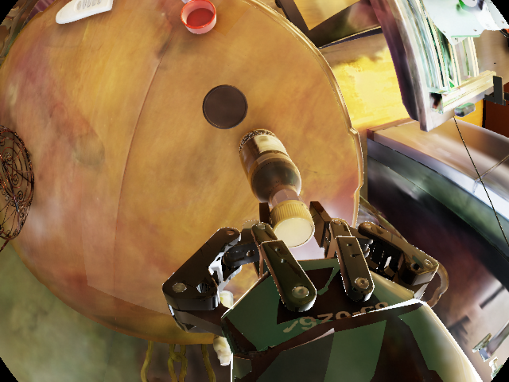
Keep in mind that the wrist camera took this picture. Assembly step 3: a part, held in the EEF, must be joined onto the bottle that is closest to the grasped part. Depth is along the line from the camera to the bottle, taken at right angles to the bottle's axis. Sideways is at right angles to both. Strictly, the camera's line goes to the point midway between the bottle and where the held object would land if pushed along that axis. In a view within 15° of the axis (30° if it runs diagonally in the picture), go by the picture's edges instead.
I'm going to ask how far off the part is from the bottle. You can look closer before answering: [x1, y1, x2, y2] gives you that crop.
[240, 160, 340, 260]
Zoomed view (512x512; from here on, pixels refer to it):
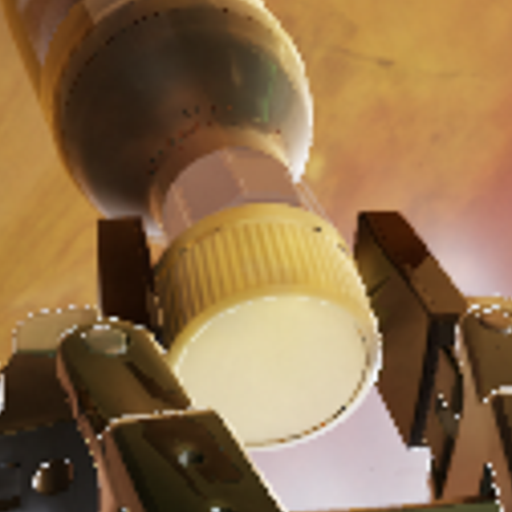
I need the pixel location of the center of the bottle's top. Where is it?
[260, 262]
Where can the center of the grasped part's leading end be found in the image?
[251, 292]
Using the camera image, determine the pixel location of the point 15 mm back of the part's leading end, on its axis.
[267, 355]
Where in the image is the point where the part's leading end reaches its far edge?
[286, 363]
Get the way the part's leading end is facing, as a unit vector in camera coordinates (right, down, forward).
[-0.02, -0.51, 0.86]
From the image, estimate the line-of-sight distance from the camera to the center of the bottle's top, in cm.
17.6 cm
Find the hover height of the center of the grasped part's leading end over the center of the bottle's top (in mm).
9
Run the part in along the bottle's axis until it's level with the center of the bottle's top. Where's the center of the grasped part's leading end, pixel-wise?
[237, 261]
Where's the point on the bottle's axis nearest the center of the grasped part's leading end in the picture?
[275, 292]
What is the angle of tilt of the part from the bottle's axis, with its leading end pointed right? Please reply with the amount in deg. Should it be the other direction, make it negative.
7
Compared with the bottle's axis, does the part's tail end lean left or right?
Left
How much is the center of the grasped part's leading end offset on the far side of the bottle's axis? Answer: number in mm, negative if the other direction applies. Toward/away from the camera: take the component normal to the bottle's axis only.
-2
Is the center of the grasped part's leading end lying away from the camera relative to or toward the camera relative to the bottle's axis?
Toward
